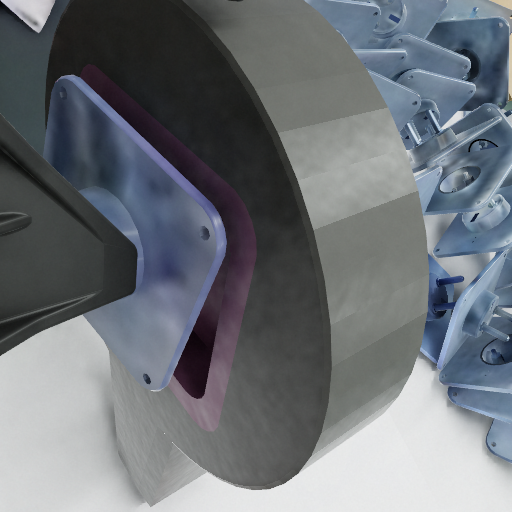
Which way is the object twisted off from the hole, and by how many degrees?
Clockwise, 8°

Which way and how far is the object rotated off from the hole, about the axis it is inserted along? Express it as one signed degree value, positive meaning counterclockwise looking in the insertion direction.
-8°

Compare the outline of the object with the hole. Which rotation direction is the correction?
Counterclockwise

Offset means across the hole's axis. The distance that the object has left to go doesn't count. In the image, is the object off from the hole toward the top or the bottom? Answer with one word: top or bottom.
top

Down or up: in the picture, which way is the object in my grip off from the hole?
up

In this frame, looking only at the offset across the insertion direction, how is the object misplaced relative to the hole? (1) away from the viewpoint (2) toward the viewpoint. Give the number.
2

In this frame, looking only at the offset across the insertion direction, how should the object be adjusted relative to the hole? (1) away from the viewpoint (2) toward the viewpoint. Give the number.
1

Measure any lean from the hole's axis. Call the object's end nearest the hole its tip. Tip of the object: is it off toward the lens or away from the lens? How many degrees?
Away from the lens, 10°
